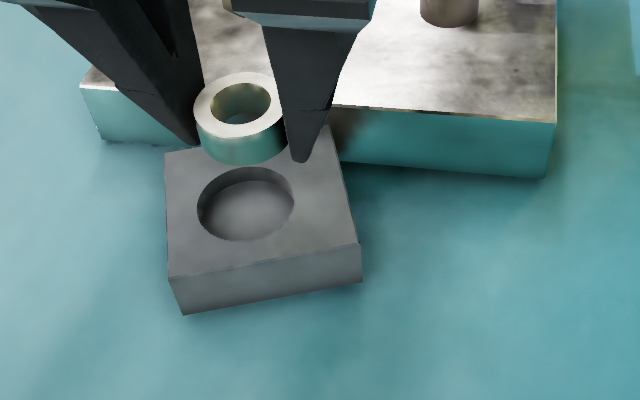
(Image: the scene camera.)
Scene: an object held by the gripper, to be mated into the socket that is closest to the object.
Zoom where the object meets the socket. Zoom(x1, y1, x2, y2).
zoom(150, 50, 400, 300)
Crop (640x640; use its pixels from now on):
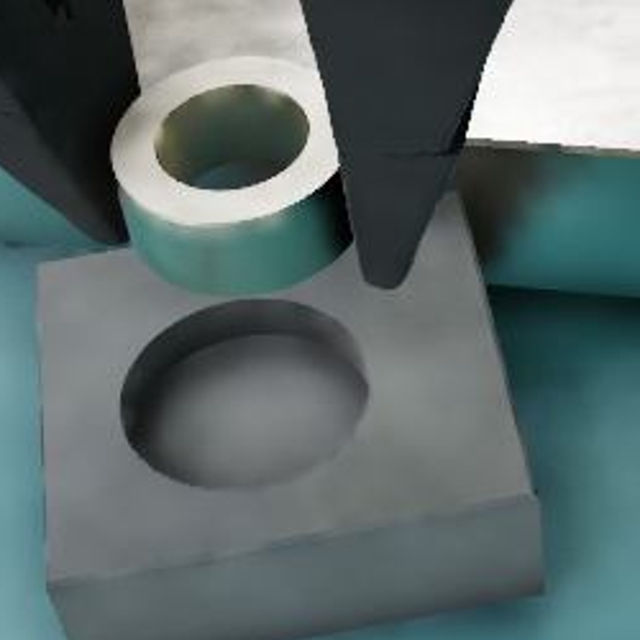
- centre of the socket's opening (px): [244, 389]
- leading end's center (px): [248, 210]
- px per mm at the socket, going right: 9.0
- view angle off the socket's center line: 42°
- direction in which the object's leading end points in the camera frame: [0.08, 0.64, 0.76]
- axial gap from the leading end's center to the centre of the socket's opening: 22.2 mm
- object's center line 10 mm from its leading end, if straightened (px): [232, 138]
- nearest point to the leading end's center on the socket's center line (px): [209, 249]
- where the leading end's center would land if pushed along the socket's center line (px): [279, 352]
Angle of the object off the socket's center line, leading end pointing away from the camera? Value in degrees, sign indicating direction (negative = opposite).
1
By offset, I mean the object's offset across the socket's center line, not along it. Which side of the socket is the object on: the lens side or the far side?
the far side
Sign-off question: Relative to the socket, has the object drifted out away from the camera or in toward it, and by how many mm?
Out away from the camera, 4.4 mm
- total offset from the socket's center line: 6.5 mm
